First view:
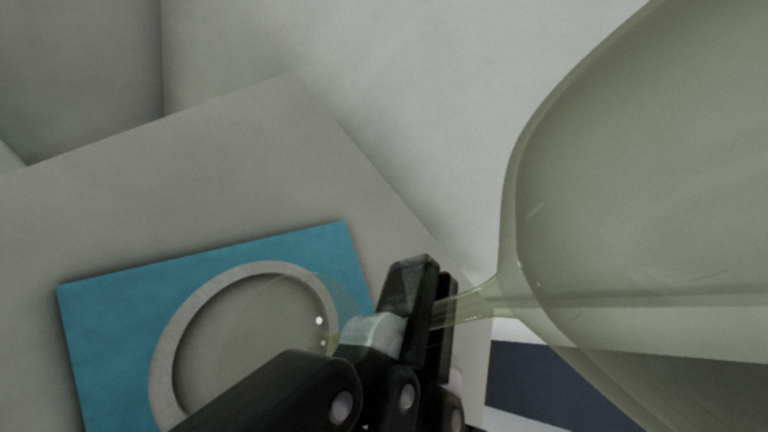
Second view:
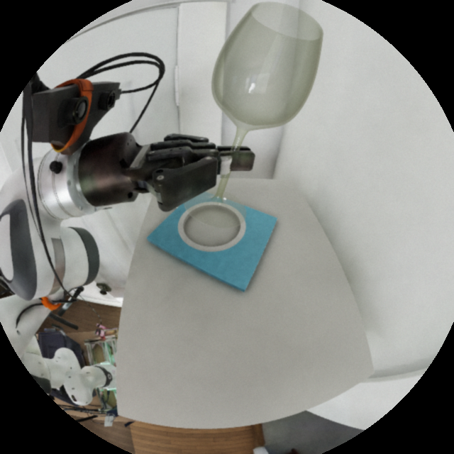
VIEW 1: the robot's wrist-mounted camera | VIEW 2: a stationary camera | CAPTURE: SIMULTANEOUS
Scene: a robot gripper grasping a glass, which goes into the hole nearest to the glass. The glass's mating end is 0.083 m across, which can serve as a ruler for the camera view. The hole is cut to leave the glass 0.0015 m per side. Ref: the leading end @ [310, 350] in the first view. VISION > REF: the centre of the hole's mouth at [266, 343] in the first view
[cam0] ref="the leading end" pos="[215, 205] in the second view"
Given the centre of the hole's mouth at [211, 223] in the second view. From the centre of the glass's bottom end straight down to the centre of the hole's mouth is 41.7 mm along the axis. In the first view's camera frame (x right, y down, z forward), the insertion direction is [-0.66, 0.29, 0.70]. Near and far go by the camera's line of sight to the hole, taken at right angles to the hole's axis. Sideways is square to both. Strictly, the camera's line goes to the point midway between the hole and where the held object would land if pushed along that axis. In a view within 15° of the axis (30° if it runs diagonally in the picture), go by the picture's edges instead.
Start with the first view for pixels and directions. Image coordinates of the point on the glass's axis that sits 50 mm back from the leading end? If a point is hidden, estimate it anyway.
[379, 330]
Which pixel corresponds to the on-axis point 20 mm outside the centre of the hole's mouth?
[277, 347]
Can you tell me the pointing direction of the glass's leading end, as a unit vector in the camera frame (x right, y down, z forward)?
[-0.72, 0.46, 0.51]
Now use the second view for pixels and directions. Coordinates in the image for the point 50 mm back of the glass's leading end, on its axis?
[227, 172]
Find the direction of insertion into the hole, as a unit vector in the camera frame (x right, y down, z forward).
[-0.05, 0.68, 0.73]
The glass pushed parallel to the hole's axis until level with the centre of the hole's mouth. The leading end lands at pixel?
[215, 227]
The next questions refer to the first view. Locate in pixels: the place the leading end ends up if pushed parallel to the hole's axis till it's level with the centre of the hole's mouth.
[282, 342]
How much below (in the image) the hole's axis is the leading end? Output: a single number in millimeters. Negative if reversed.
-2.9
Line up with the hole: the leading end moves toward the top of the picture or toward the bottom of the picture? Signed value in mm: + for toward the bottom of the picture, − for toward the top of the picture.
2.9
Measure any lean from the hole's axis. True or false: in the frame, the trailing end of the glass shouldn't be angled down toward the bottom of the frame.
False
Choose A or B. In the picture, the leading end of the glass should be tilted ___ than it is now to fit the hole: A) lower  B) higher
B
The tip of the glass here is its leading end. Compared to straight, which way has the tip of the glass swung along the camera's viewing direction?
Toward the camera
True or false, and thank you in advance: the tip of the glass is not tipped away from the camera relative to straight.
True
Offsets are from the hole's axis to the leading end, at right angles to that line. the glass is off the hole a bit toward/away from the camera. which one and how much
away, 9.4 mm
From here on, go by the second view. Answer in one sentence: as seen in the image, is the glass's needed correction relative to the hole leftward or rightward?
Its needed correction is leftward.
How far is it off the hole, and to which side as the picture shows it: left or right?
5.3 mm to the right
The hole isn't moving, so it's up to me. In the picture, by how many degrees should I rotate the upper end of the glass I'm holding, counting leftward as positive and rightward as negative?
15°
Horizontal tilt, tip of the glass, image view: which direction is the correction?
Right
